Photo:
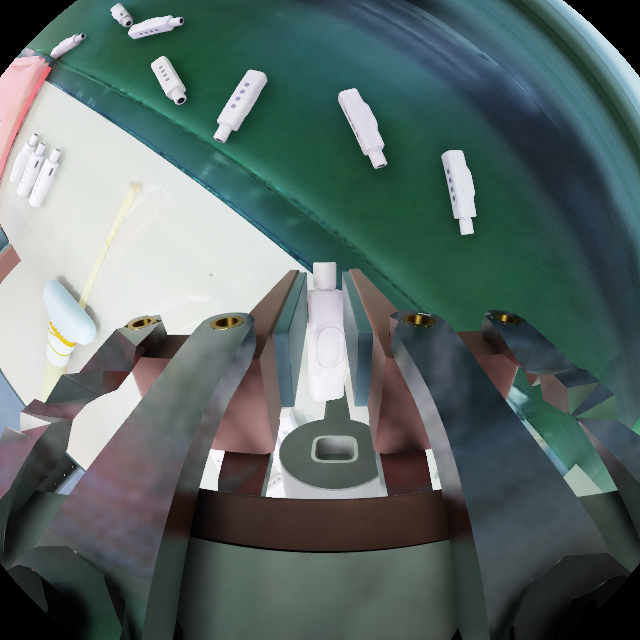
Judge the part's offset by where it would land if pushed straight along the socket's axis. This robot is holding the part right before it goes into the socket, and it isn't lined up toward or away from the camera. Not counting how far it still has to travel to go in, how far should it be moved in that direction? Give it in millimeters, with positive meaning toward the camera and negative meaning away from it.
+12.7 mm

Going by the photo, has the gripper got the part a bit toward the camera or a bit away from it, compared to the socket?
A bit away from the camera, 12.7 mm.

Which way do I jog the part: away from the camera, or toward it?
toward

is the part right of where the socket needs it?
no

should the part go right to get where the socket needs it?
yes

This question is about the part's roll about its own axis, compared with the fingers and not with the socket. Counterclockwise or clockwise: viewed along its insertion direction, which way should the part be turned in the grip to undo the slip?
It should be turned clockwise in the grip.

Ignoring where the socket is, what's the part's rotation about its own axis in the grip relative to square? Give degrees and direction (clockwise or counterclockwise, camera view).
15° counterclockwise

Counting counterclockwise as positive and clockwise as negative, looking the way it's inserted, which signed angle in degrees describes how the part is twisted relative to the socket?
17°

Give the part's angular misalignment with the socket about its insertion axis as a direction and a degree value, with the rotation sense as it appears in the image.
anticlockwise 17 deg
